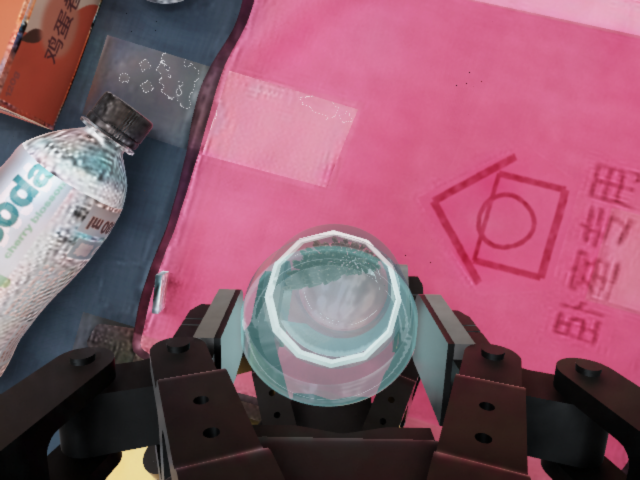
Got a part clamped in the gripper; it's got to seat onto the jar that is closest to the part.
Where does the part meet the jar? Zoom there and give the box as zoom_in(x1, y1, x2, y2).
zoom_in(200, 150, 460, 410)
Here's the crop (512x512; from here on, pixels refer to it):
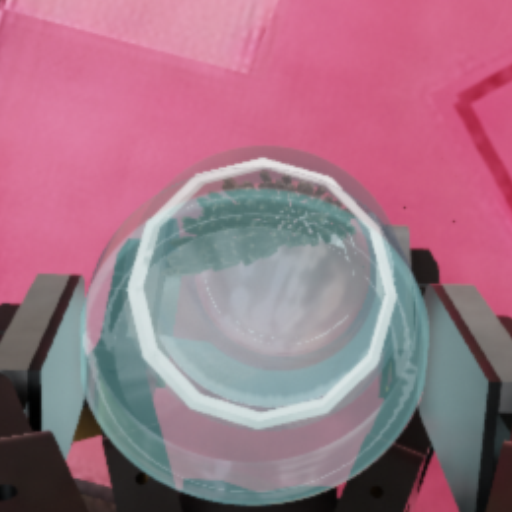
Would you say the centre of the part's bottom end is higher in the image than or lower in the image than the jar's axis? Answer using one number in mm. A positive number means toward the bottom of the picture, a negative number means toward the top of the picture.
4.2
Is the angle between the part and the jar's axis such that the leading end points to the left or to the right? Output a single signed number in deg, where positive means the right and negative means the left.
-5
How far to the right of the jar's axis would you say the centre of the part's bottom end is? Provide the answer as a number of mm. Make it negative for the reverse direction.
-0.5
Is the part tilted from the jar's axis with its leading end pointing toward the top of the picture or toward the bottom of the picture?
Up
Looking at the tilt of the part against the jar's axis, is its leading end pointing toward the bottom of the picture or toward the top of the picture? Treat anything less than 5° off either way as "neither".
Up
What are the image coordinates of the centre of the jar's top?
x=260, y=292
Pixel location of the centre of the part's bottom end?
x=252, y=322
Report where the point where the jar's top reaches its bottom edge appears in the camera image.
x=260, y=427
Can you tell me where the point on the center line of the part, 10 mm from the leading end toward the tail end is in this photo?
x=253, y=352
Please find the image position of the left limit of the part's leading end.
x=86, y=327
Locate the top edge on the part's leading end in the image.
x=253, y=165
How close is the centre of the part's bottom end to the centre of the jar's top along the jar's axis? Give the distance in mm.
Hard to tell when looking along the axis: roughly 0 to 18 mm. A look from the side would settle it.
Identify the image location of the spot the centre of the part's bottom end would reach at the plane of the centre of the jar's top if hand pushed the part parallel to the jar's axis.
x=257, y=316
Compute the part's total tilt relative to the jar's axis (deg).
23
